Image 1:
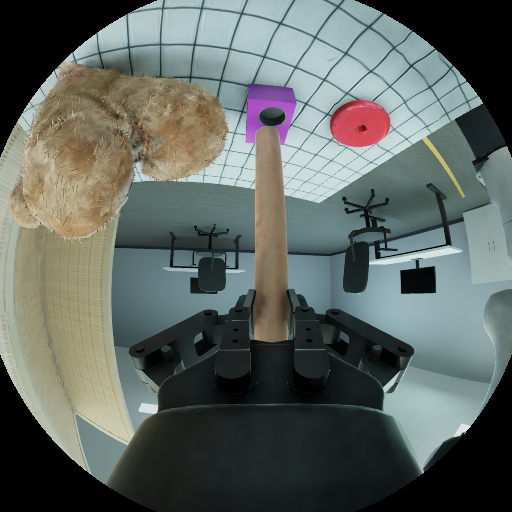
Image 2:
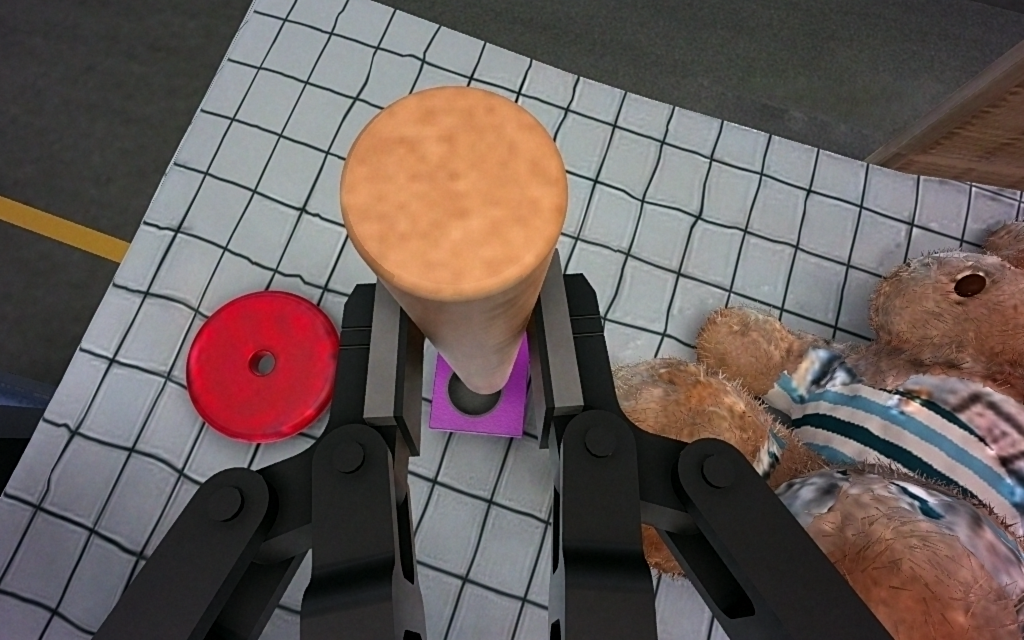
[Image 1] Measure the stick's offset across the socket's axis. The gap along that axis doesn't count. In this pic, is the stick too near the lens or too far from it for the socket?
Too far
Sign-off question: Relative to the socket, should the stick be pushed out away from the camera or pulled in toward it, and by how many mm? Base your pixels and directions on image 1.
In toward the camera, 7.3 mm
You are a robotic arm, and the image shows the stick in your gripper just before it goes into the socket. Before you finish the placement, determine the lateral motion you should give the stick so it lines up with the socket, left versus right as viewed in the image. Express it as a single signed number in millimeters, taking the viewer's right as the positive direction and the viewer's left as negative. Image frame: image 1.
+7.2 mm
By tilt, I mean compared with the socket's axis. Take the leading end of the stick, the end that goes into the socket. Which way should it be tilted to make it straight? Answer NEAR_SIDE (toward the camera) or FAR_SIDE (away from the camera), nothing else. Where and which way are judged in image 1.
NEAR_SIDE
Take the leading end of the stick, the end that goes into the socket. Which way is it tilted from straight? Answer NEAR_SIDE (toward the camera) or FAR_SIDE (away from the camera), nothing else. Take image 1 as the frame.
FAR_SIDE
